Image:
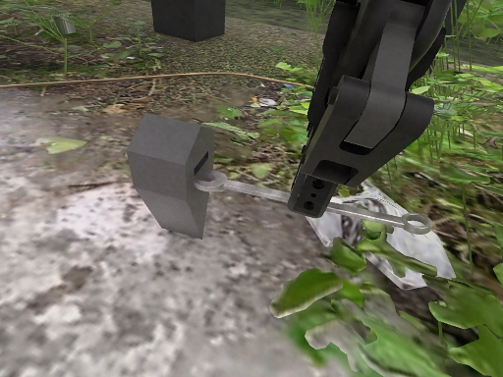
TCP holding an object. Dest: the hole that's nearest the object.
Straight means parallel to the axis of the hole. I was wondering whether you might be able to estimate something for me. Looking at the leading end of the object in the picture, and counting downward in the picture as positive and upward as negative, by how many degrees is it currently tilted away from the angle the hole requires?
+2°

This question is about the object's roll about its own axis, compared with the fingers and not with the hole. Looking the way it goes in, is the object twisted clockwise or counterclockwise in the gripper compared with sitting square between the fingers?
It's twisted clockwise in the gripper.

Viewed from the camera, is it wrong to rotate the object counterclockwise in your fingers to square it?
No

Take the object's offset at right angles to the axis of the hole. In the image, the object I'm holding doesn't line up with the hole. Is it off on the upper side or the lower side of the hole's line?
lower

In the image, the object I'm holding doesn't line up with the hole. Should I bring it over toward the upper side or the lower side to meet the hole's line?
upper

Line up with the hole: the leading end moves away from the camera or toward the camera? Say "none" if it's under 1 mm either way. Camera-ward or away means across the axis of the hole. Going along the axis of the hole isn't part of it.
away

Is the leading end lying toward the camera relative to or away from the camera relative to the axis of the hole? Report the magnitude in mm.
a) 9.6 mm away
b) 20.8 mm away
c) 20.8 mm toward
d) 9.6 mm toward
d
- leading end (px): x=196, y=177
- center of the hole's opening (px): x=201, y=163
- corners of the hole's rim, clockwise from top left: x=208, y=150, x=208, y=157, x=194, y=176, x=193, y=169
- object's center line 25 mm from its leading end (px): x=231, y=185
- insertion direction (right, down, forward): [-0.96, -0.24, 0.14]
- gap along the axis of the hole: 2.1 mm
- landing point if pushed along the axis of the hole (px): x=193, y=176
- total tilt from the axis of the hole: 2°
